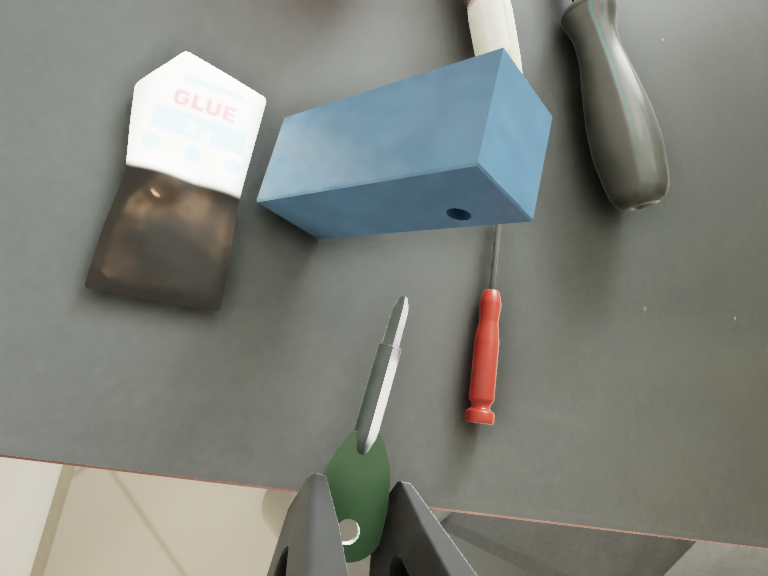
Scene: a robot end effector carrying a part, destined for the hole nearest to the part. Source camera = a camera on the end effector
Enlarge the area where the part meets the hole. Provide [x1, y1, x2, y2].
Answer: [260, 130, 520, 390]
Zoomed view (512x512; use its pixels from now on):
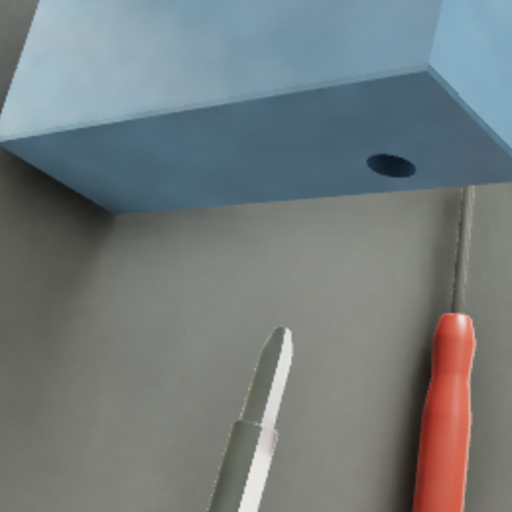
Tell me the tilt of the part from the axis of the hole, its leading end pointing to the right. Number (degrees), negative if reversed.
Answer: 2
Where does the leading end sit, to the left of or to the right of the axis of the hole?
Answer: Left
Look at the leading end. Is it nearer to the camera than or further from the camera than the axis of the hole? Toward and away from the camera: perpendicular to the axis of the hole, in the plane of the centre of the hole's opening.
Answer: Further
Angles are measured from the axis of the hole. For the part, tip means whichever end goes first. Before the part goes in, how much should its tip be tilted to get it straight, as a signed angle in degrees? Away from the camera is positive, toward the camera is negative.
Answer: +4°
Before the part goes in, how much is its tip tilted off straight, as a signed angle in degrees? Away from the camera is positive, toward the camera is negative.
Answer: -4°
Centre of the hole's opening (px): (391, 166)
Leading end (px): (283, 327)
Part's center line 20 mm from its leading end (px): (238, 485)
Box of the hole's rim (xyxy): [366, 154, 416, 177]
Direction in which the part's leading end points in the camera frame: [0.28, -0.94, 0.20]
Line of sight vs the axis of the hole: 65°
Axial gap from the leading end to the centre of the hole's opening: 24 mm
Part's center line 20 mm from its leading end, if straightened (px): (244, 485)
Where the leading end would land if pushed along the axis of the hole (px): (326, 156)
